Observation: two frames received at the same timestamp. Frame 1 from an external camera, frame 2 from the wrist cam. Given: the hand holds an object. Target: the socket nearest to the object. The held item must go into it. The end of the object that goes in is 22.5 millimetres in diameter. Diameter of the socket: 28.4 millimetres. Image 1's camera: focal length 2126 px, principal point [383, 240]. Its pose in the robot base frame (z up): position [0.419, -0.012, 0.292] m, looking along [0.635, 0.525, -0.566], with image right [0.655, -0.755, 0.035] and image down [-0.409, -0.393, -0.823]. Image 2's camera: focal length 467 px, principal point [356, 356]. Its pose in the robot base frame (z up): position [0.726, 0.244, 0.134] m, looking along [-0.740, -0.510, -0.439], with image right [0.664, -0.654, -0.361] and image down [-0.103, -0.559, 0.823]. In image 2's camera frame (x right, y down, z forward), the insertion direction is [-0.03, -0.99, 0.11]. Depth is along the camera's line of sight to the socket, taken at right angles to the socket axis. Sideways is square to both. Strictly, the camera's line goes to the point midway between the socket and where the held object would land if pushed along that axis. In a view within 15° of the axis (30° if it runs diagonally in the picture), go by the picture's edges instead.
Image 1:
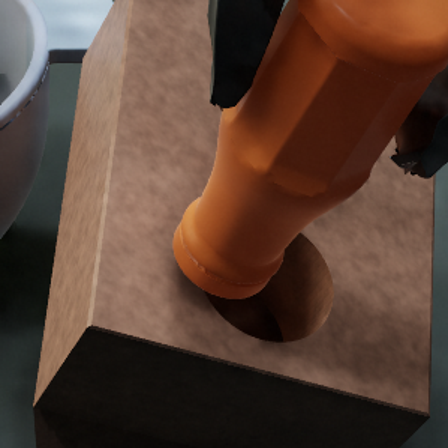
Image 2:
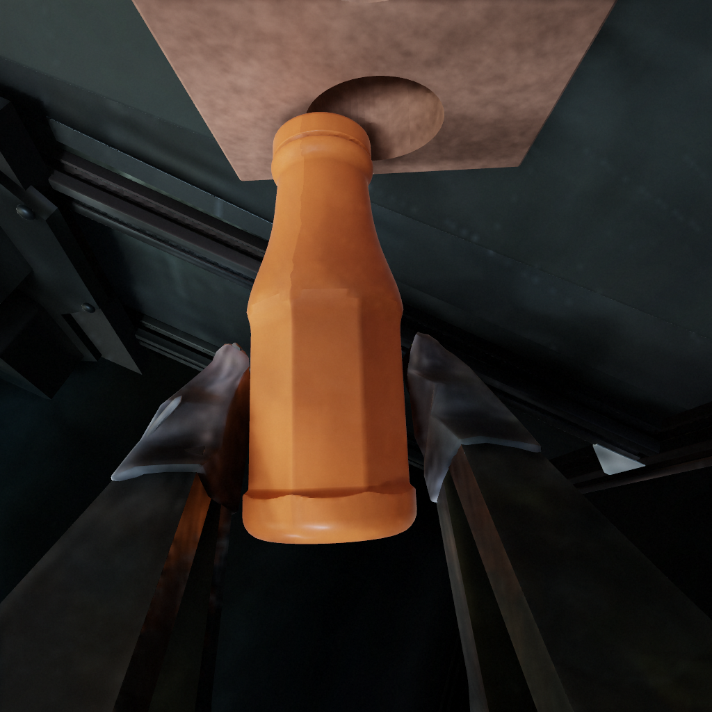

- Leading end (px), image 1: [220, 258]
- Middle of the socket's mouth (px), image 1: [266, 277]
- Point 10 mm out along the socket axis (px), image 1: [286, 252]
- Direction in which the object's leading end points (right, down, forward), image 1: [-0.43, 0.60, 0.68]
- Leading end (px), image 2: [322, 145]
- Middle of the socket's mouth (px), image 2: [374, 124]
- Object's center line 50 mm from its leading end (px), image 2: [327, 382]
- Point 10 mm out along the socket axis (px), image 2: [375, 170]
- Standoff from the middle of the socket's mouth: 3.4 mm
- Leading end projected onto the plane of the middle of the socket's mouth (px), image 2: [321, 130]
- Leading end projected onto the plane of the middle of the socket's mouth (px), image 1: [213, 267]
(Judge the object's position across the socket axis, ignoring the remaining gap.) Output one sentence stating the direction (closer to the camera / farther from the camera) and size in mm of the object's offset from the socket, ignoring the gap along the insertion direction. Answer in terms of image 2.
The object is 1.4 mm farther from the camera.
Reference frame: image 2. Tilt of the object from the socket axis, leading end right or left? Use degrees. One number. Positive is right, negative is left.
-0.4
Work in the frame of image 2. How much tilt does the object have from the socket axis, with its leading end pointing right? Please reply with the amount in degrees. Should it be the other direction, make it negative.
-0.4
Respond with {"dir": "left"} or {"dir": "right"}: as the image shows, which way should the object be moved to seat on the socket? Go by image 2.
{"dir": "right"}
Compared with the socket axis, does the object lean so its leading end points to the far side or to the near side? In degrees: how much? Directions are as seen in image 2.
Far side, 7.3 deg
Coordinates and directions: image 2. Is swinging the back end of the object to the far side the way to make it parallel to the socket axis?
Yes
